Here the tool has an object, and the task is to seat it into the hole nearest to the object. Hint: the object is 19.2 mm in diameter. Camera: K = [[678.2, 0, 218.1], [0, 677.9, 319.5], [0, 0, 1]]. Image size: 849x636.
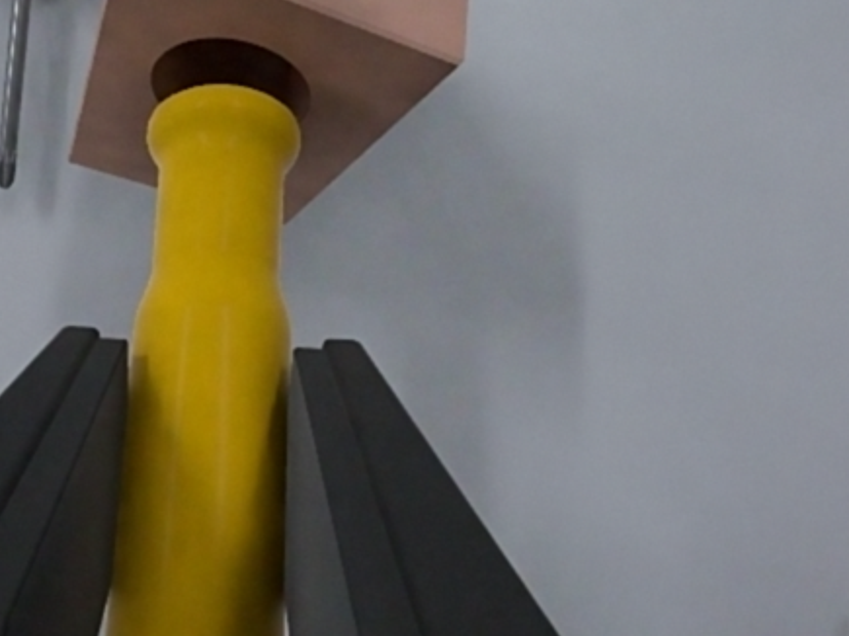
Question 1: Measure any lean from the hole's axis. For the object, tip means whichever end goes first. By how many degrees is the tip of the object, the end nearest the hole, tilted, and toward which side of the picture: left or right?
6° to the left

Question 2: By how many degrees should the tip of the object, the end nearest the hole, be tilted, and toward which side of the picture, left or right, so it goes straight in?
6° to the right

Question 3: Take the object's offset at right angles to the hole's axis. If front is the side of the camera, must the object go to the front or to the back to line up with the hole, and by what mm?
To the front, 1.8 mm.

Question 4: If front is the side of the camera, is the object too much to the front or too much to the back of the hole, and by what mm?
Too much to the back, 1.8 mm.

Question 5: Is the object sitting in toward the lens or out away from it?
out
